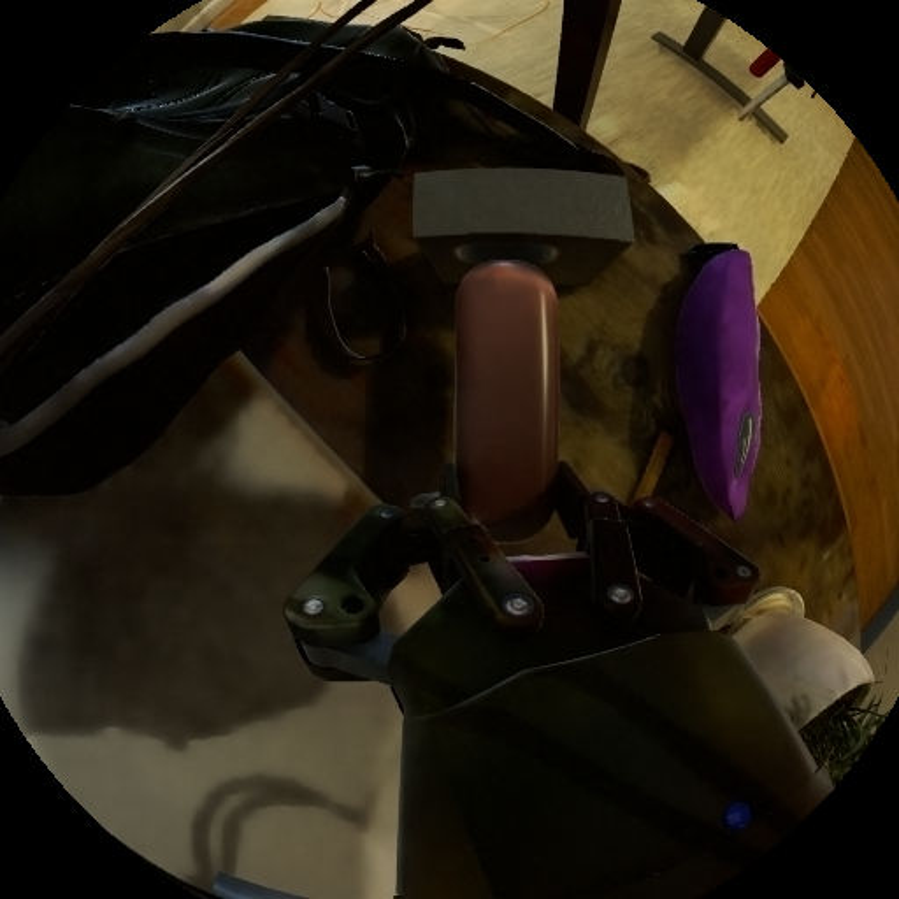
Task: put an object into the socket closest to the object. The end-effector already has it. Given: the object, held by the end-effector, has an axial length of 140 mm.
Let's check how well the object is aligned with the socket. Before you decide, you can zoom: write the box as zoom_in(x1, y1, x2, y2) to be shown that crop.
zoom_in(250, 30, 750, 530)
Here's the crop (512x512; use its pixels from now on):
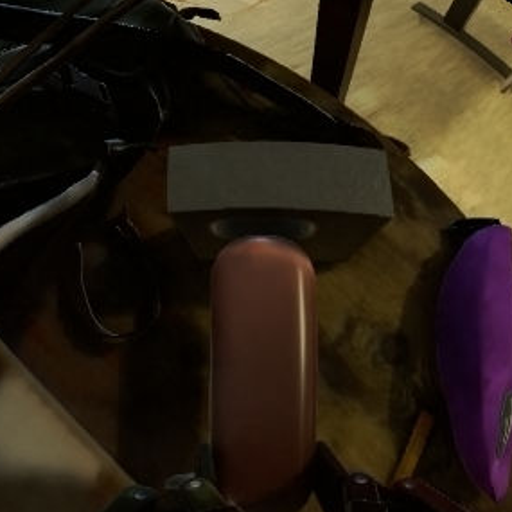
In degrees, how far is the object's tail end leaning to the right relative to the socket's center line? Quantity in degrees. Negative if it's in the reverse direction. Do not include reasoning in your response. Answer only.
0
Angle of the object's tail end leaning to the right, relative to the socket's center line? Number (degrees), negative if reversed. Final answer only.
0
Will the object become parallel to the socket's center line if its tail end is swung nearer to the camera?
no
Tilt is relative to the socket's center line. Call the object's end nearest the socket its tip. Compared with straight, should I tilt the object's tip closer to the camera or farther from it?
Closer to the camera.
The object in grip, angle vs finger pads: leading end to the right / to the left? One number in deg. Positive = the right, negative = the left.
+1
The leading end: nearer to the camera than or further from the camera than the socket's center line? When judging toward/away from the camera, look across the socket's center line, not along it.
nearer
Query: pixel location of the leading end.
(262,240)
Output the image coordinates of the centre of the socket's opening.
(262,229)
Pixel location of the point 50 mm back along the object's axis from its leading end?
(263,336)
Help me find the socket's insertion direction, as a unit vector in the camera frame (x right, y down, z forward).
[0.00, -0.98, -0.22]
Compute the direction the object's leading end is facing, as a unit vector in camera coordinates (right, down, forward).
[0.01, -1.00, -0.10]
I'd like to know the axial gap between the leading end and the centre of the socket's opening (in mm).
11.0 mm
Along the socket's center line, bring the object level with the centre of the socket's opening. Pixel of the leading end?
(261,220)
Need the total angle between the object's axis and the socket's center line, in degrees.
7°
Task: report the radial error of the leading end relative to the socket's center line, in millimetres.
14.0 mm
